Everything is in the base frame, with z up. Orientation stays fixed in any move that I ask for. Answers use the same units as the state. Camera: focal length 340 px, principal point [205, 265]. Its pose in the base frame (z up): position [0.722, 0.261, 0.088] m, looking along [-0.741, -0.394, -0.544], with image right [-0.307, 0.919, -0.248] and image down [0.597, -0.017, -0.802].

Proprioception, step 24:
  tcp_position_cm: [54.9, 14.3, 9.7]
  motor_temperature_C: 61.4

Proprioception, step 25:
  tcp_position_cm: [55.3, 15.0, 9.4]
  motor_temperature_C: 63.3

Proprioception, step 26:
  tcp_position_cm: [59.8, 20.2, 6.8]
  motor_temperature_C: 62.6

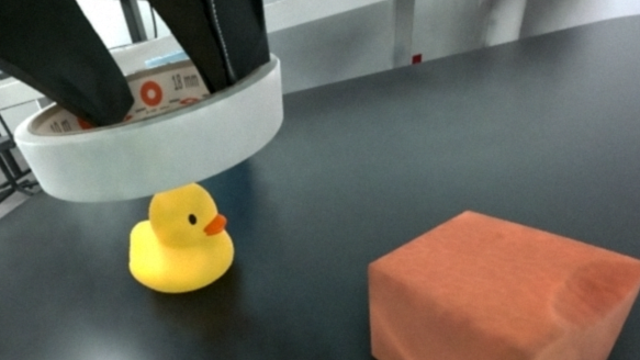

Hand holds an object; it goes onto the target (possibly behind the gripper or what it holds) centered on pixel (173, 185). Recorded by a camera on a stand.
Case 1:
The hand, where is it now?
[59.8, 20.2, 6.8]
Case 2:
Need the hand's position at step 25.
[55.3, 15.0, 9.4]
